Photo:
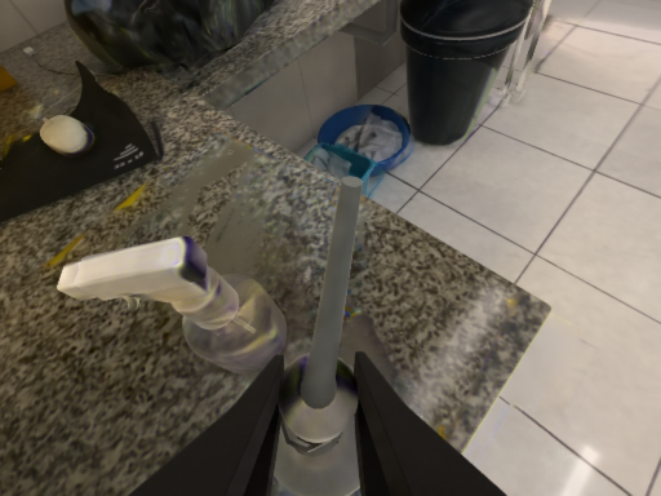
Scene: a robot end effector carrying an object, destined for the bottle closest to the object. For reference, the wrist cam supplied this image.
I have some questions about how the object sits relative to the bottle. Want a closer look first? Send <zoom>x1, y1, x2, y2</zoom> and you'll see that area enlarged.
<zoom>160, 266, 390, 496</zoom>
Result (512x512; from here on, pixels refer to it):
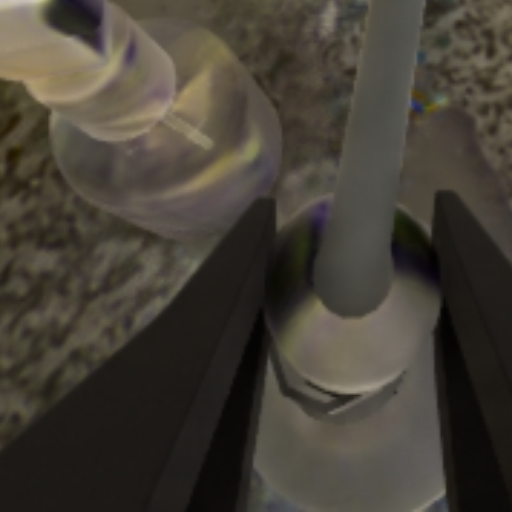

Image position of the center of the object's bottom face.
(351, 301)

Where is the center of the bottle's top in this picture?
(325, 340)

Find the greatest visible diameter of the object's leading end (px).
174 px

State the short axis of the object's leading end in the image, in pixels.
157 px

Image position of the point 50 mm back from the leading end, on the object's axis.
(355, 225)

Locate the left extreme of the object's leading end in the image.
(272, 300)

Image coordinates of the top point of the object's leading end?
(353, 220)

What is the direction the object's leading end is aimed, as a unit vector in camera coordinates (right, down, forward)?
[-0.04, 0.56, 0.83]

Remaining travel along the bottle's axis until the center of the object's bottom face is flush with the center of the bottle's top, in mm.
Hard to tell from nearly end-on: about 1 to 15 mm. A side view would help.

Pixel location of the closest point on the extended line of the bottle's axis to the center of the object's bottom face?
(320, 338)

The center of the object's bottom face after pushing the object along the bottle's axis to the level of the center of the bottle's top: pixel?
(356, 304)

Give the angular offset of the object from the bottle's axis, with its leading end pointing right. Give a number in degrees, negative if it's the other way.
-10

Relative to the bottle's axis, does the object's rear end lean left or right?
Right

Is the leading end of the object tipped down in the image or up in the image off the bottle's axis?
Down

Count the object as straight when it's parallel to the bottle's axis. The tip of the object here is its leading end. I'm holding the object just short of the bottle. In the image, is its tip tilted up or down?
Down

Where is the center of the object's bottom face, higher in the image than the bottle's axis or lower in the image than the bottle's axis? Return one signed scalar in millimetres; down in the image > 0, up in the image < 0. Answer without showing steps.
-5.2

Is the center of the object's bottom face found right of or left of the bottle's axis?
Right

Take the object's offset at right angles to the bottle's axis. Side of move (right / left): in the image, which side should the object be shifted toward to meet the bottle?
Left
